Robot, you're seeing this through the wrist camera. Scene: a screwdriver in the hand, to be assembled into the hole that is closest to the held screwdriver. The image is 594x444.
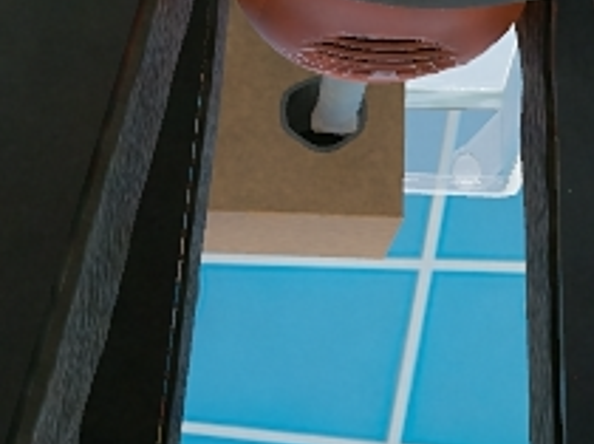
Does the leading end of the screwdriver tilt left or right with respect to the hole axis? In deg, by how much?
0°
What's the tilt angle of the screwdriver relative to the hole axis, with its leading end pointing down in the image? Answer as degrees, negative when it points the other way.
-4
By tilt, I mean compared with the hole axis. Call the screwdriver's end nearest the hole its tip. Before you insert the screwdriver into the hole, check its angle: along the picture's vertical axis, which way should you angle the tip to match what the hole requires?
Down
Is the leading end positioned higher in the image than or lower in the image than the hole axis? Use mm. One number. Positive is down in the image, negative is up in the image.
2.8
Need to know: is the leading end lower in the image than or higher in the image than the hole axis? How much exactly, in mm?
lower, 2.8 mm
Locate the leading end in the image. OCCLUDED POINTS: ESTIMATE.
(332, 130)
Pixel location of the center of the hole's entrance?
(323, 111)
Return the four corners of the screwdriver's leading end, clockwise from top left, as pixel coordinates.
(313, 125), (351, 127), (350, 135), (313, 133)
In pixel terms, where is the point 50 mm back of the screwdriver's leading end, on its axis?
(345, 68)
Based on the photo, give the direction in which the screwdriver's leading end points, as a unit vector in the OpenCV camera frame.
[0.00, 0.21, 0.98]
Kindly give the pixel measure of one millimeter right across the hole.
7.2
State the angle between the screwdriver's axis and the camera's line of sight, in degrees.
8°
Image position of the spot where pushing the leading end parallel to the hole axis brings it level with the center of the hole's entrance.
(332, 131)
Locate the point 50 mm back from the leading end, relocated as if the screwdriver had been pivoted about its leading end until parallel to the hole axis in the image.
(346, 38)
